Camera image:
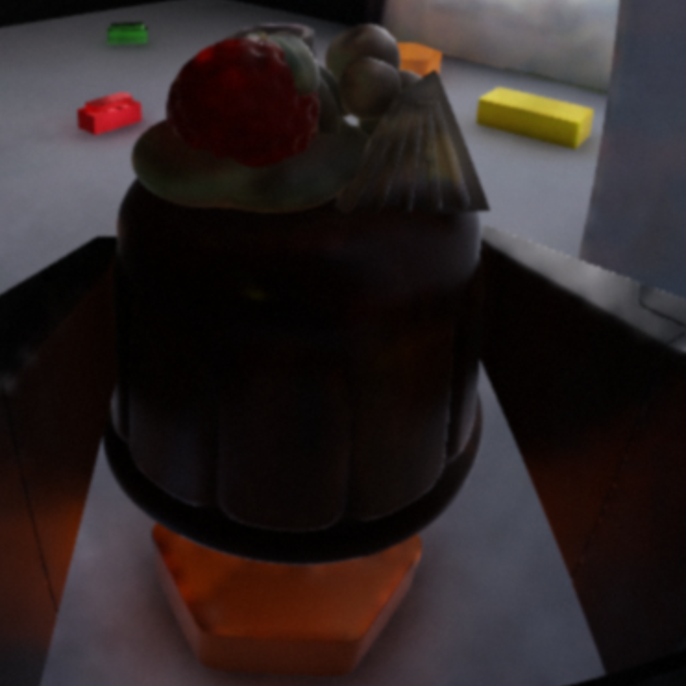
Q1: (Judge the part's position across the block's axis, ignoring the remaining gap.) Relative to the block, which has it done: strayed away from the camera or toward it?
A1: away
